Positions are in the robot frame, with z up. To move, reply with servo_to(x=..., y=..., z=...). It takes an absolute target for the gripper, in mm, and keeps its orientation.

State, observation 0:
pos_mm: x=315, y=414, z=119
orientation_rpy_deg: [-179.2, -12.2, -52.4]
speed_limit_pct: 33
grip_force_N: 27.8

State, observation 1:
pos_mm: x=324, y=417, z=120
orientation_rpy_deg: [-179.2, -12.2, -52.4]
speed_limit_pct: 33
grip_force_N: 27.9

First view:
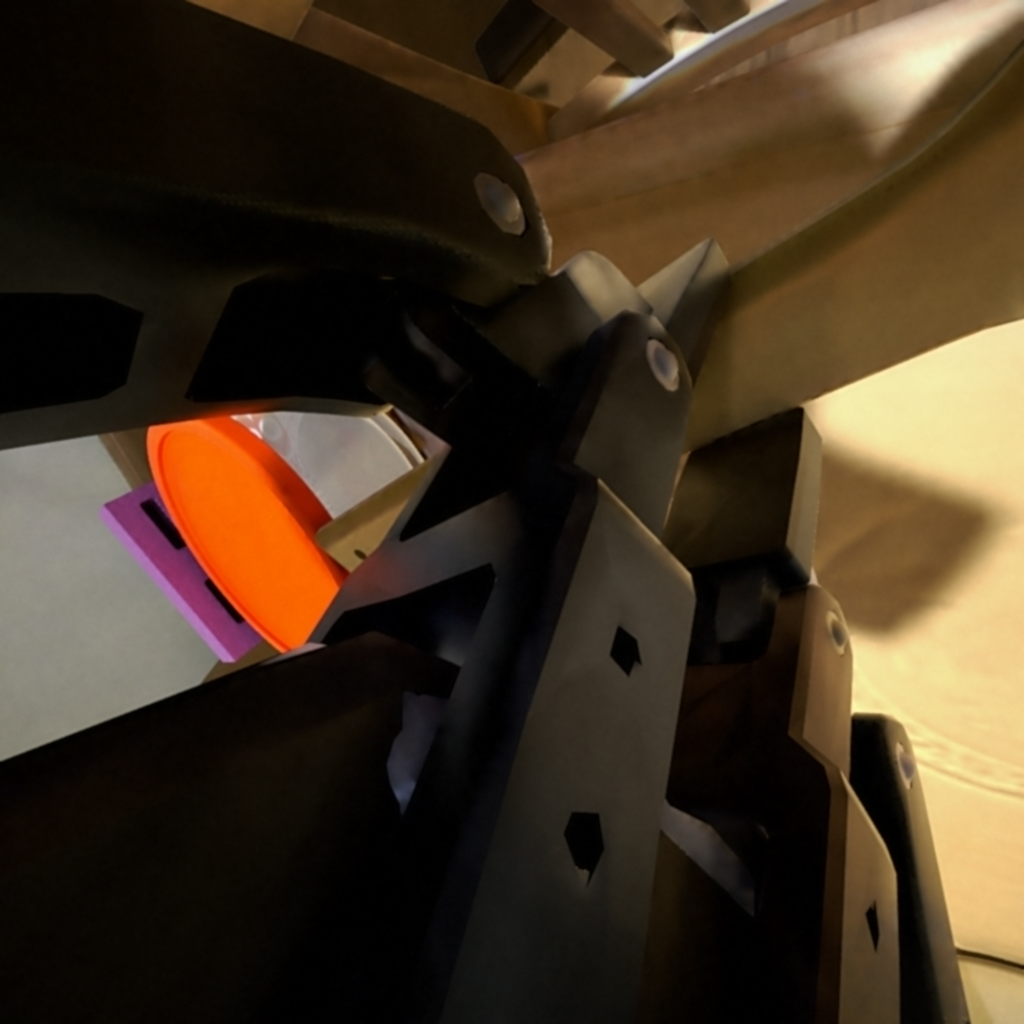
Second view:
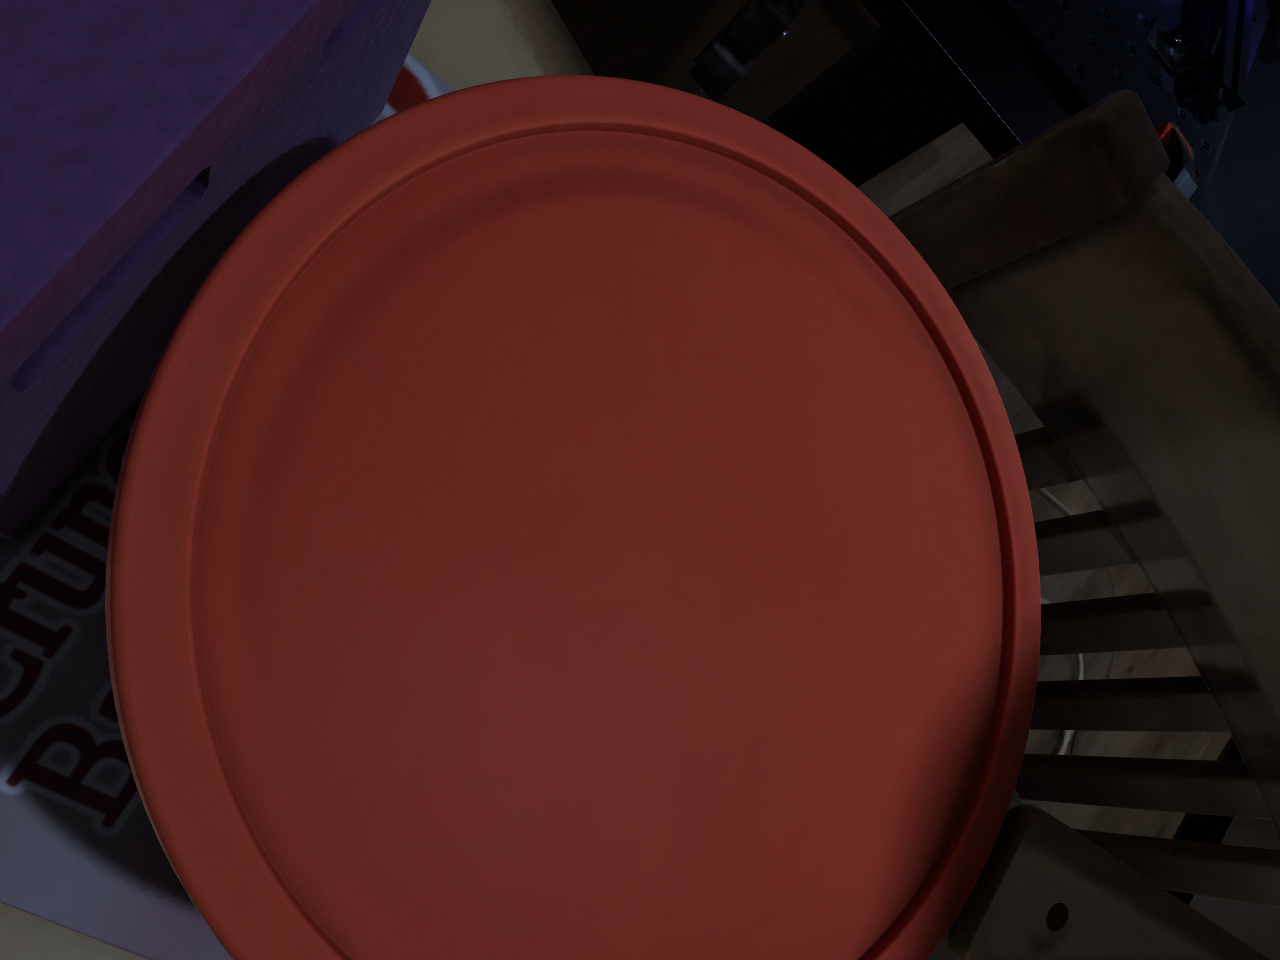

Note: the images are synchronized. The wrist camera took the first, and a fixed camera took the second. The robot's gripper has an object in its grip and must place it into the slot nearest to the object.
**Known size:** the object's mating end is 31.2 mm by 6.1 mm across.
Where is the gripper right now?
x=324, y=417, z=120
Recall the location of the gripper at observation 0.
x=315, y=414, z=119
